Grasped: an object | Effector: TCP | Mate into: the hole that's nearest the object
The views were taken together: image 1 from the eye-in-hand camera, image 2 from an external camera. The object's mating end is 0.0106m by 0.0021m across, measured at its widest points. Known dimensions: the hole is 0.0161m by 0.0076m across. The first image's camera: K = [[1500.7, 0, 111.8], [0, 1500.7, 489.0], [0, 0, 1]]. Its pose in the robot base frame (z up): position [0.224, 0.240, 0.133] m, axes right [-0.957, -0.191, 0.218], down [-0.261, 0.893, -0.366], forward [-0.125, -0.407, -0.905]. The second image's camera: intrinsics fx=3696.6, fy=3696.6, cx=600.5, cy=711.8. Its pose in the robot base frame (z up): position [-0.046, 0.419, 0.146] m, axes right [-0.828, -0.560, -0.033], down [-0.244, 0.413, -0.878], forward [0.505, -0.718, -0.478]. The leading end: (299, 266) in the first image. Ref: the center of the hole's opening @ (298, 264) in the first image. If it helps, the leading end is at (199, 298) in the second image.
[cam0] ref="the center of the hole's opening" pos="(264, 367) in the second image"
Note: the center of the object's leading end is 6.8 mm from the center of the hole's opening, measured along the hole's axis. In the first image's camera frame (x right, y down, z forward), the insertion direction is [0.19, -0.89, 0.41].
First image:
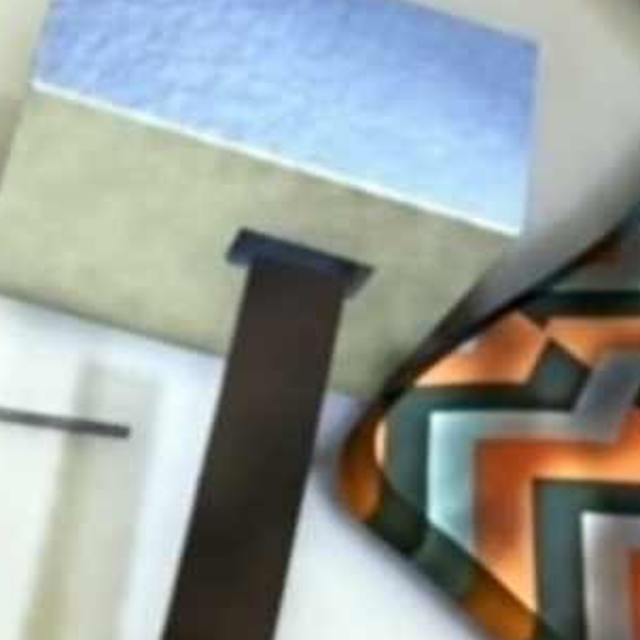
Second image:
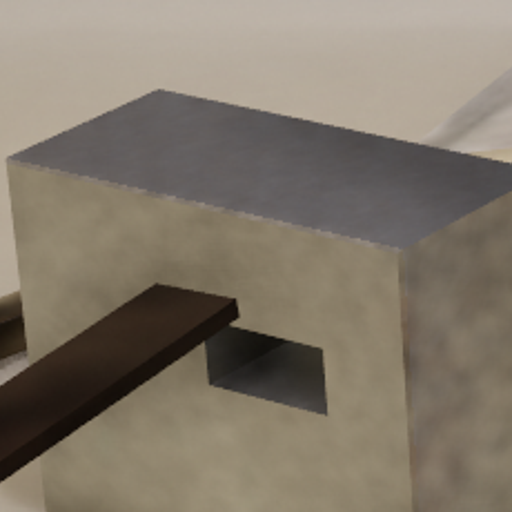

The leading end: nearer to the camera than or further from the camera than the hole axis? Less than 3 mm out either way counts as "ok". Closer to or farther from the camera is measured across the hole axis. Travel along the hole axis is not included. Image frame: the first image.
nearer
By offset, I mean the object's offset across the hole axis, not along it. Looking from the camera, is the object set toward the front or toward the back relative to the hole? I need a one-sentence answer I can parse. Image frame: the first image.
It is set toward the front.
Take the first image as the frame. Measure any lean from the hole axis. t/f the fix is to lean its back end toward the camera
true
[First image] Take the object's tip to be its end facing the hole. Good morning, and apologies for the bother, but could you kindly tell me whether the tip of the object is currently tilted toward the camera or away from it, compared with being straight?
Toward
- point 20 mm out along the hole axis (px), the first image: (272, 418)
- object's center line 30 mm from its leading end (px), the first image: (243, 531)
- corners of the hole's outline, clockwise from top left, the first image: (241, 226), (377, 267), (352, 300), (221, 261)
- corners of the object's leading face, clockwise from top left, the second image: (159, 280), (236, 298), (239, 317), (162, 298)
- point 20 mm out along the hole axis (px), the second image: (141, 435)
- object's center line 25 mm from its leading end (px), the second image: (38, 408)
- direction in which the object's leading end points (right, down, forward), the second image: [0.56, -0.51, 0.65]
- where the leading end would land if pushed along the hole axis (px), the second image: (241, 277)
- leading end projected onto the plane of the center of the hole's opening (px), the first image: (308, 213)
